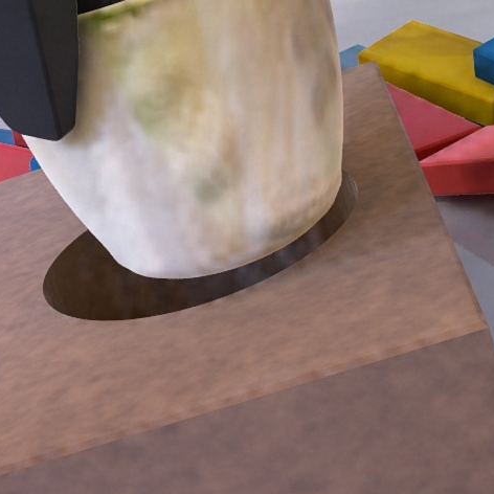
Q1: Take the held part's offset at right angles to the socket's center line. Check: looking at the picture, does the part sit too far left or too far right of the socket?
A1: Too far right
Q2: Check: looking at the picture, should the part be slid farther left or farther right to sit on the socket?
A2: Farther left
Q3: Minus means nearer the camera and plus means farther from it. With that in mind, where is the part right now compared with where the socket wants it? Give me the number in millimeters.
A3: -9 mm
